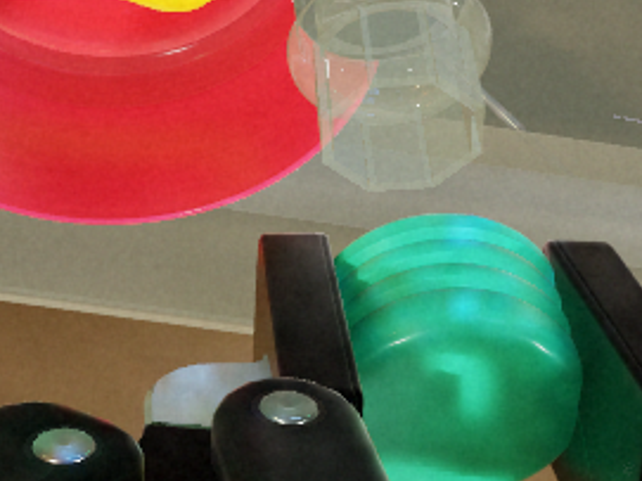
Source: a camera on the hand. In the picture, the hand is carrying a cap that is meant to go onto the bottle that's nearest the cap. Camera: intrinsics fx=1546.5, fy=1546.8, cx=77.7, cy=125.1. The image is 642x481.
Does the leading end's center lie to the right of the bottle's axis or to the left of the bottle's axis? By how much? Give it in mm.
right, 0.5 mm
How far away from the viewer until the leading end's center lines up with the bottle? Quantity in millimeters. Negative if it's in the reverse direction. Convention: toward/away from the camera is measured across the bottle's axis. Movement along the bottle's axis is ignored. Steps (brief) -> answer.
Leading end at (432, 301), bottle at (402, 135)
Gap along the axis ≈ 27.4 mm
Pushed straight on, it lands at (404, 121)
Its miss has a component of 13.3 px toward the viewer
Scale that way ≈ 5.86 px/mm
Offset = 13.3 / 5.86 = 2.3 mm
=> 2.3
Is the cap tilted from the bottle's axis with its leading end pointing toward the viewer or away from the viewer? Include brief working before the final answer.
If it were straight, the cap would be seen about 52° from end-on
It's seen about 43° from end-on
Its back end leans 52 - 43 = 9° toward the viewer, so its leading end points away from the viewer
=> away
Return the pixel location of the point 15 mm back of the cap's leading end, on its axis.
(453, 405)
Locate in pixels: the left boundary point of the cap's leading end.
(311, 319)
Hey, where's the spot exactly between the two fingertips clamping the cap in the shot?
(429, 317)
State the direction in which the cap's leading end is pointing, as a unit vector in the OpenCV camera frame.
[0.05, -0.59, 0.81]
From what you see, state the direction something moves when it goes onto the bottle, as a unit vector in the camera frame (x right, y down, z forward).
[0.04, -0.70, 0.71]
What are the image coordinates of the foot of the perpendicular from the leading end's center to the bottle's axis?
(430, 315)
